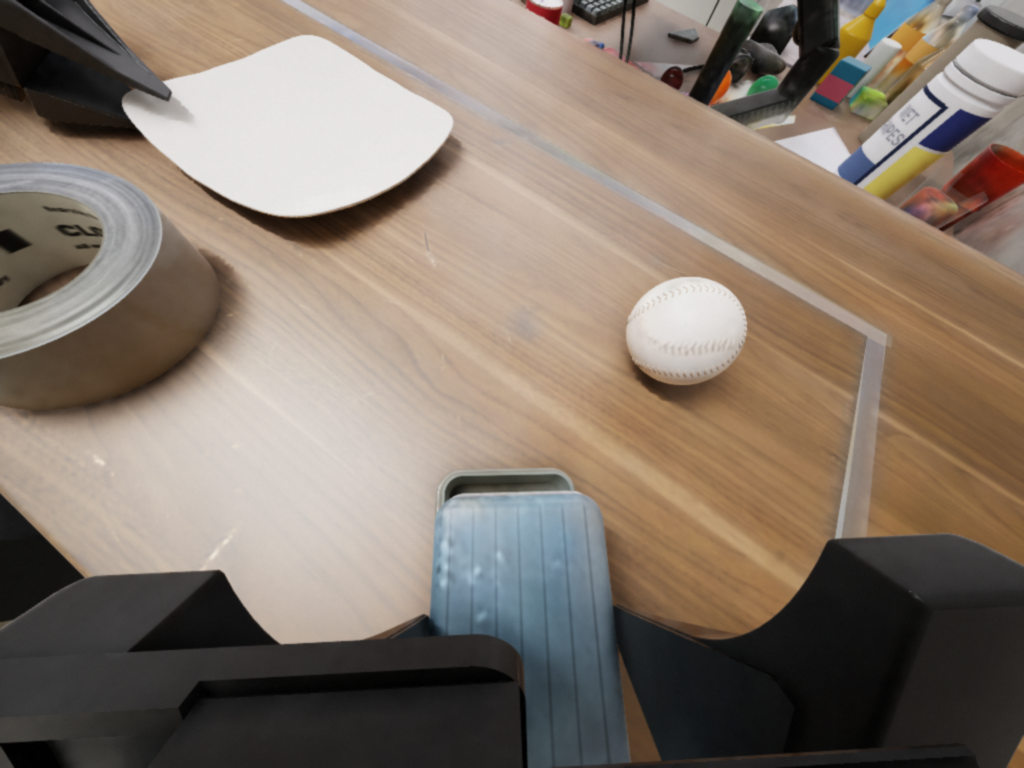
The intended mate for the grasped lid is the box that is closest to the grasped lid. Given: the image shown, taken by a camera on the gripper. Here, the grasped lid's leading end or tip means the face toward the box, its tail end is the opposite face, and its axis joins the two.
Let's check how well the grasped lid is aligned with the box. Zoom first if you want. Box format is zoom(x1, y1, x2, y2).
zoom(310, 228, 850, 768)
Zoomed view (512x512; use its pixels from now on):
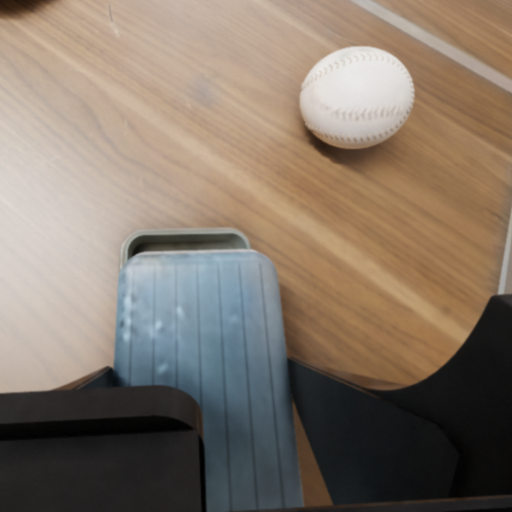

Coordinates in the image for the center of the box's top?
[193, 344]

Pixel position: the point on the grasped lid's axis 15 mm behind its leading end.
[201, 397]

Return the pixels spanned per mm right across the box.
1.9

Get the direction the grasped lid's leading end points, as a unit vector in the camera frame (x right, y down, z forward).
[0.00, 0.35, 0.94]

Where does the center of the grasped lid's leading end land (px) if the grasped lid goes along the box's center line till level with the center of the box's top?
[196, 377]

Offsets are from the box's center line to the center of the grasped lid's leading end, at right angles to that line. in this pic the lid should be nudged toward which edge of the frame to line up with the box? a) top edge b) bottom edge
a

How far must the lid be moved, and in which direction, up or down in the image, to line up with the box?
14.6 mm up

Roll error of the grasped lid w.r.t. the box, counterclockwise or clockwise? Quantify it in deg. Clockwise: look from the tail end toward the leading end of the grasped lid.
Clockwise, 1 degree

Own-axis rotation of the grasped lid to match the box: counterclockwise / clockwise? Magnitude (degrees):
Counterclockwise, 1 degree

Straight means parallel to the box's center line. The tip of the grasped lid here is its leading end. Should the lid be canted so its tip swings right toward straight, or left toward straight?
Left

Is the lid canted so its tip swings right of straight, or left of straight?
Right

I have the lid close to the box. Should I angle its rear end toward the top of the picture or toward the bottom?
Top

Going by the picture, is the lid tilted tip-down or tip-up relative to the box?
tip-up
